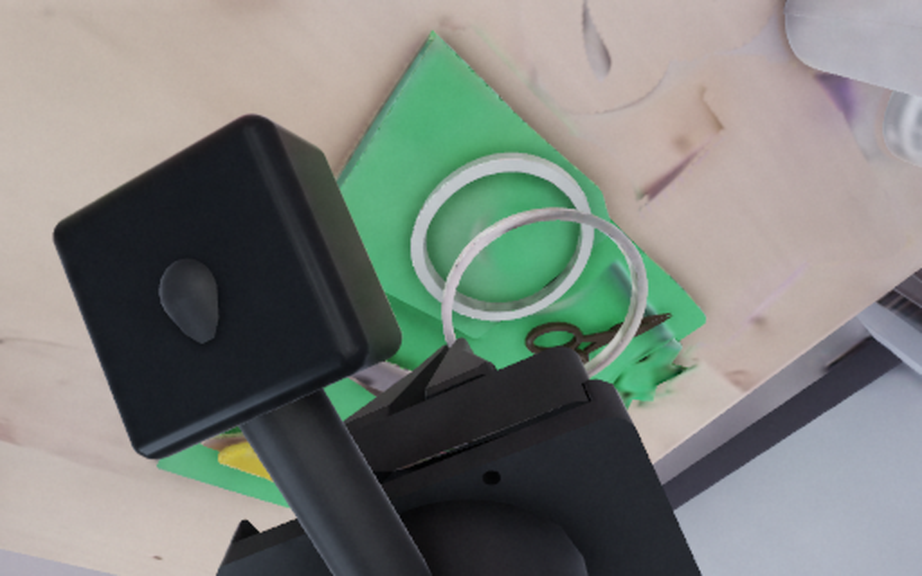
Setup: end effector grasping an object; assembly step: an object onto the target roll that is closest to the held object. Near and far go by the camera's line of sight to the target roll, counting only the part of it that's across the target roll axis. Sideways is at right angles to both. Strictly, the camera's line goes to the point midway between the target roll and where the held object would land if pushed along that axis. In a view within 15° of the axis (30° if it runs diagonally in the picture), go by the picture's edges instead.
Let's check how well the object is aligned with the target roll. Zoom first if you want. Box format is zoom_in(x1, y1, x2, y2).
zoom_in(320, 50, 720, 450)
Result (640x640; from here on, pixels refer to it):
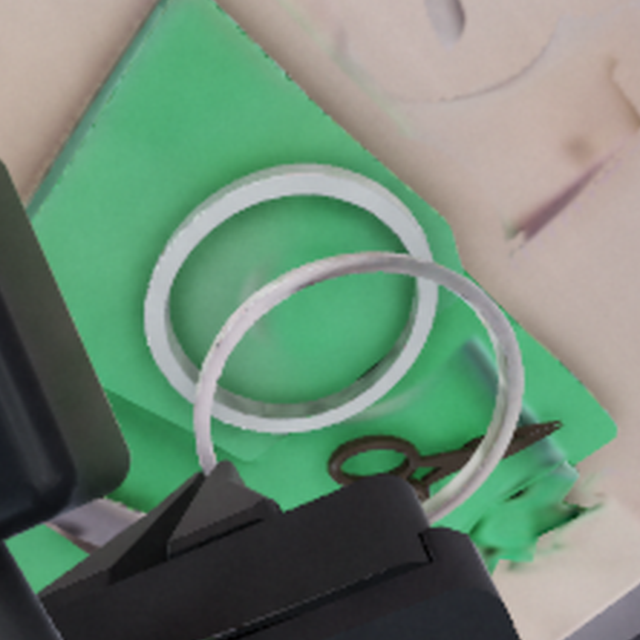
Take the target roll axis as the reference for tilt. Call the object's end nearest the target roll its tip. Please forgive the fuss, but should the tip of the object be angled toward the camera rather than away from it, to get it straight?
Yes
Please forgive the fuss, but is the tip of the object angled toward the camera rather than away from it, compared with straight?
No
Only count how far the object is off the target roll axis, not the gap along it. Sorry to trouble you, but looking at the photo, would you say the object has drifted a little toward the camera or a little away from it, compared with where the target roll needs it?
away
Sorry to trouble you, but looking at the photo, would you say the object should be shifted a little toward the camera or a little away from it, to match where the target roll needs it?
toward
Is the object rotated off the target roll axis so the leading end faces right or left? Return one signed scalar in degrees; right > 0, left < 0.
1
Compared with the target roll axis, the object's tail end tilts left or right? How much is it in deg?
1° left
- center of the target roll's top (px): (293, 317)
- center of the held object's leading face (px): (353, 411)
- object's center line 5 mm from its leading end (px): (357, 420)
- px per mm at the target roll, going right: 3.4
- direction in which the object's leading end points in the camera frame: [-0.05, -0.42, 0.90]
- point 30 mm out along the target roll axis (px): (316, 372)
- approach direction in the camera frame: [-0.13, -0.55, 0.83]
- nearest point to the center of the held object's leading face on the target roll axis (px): (324, 391)
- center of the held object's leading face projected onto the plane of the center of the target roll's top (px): (319, 336)
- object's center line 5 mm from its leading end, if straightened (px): (358, 422)
